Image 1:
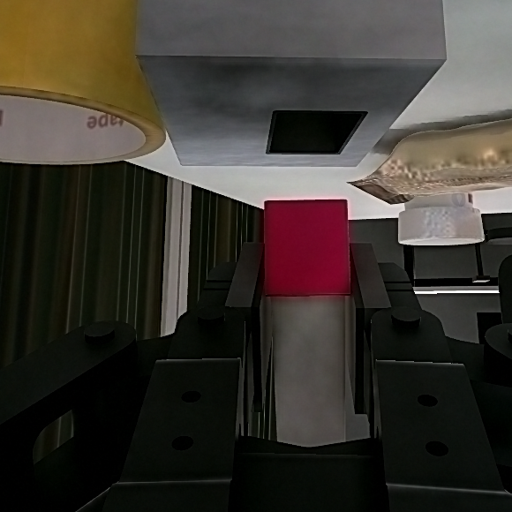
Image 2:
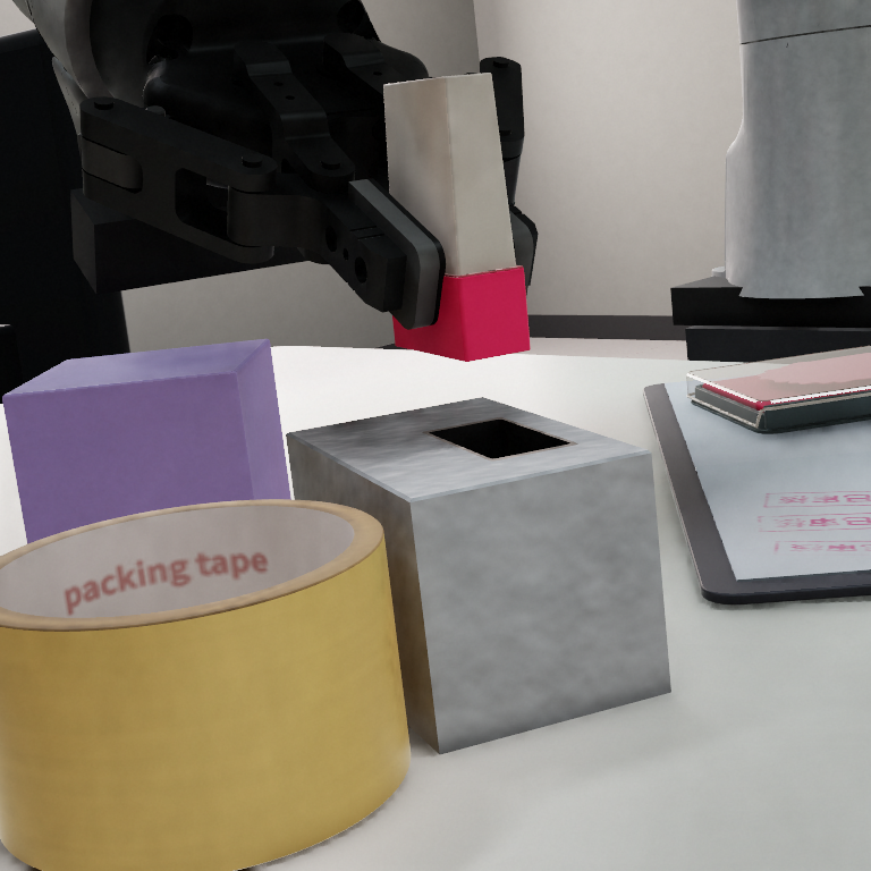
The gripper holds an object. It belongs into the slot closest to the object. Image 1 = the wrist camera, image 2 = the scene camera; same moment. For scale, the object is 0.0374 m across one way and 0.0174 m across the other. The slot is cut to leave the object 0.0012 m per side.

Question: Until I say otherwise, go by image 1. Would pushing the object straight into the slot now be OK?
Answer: No. Twist the object 6 degrees clockwise, as seen from its back end. Shift the object 1.6 mm right and 10.2 mm away from the camera. Then slide it straight in.
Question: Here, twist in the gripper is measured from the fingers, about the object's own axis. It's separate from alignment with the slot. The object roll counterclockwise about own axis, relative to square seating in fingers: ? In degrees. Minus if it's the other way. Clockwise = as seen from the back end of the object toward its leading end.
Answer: 0
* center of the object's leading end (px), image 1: x=305, y=210
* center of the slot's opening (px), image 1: x=310, y=135
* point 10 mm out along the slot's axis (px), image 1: x=311, y=173
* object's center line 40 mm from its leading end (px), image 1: x=309, y=389
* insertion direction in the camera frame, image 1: [0.00, -0.97, 0.24]
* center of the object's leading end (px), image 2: x=460, y=348
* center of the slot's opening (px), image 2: x=496, y=437
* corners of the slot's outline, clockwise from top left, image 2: x=427, y=432, x=500, y=418, x=571, y=443, x=492, y=459
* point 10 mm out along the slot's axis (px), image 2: x=492, y=396
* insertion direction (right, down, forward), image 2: [0.11, 0.97, 0.20]
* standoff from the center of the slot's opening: 21.0 mm
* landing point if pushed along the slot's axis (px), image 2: x=469, y=433
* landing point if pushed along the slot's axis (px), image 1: x=304, y=124
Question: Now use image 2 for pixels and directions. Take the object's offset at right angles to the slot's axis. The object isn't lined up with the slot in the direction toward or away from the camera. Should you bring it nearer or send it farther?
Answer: Nearer
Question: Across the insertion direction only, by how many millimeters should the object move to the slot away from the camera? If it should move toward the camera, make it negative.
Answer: -8.3 mm
